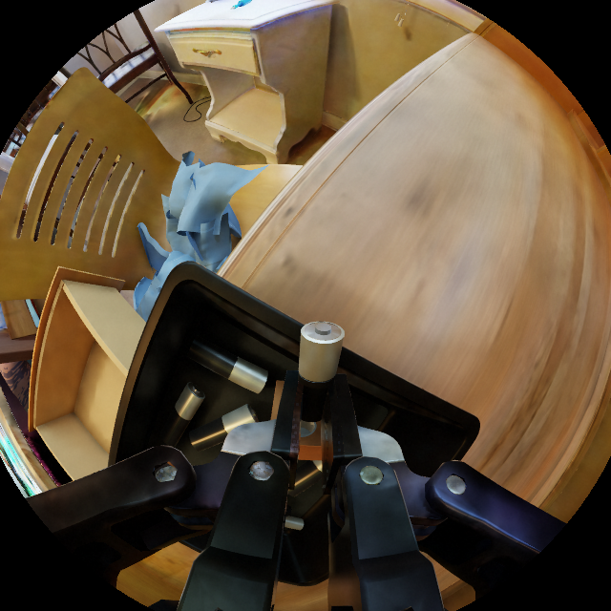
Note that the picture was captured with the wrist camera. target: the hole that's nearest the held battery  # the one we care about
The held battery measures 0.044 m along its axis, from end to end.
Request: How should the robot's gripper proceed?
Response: Shift the held battery 4.3 mm to the left and 1.9 mm away from the viewer. Then push it straight in.

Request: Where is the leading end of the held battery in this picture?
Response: [311, 413]

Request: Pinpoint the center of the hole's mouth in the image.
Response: [298, 425]

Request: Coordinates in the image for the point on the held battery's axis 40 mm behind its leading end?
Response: [322, 338]

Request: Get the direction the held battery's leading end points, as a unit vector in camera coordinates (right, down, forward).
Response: [-0.06, 0.84, 0.55]

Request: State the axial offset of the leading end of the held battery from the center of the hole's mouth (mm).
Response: 15.4 mm

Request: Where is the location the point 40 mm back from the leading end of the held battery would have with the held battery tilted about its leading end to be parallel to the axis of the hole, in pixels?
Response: [323, 337]

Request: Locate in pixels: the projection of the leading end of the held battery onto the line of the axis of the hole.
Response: [300, 407]

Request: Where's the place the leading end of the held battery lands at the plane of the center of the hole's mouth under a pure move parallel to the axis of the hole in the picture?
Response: [307, 430]
